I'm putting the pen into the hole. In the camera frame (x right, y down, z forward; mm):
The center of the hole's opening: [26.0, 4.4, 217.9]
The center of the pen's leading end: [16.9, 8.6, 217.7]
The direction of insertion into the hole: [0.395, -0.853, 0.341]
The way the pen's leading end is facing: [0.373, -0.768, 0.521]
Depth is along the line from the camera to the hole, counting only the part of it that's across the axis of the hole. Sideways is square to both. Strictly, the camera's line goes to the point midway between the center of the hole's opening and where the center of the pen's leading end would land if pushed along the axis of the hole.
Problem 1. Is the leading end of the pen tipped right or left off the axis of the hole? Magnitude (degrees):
0°

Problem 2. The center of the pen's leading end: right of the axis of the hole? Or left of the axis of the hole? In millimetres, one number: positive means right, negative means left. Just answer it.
-6.7

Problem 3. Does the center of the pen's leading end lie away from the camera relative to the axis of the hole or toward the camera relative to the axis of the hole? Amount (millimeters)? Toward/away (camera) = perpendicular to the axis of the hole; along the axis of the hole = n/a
Away, 1.7 mm

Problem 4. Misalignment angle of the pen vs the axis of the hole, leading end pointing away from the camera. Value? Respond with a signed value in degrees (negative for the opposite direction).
11
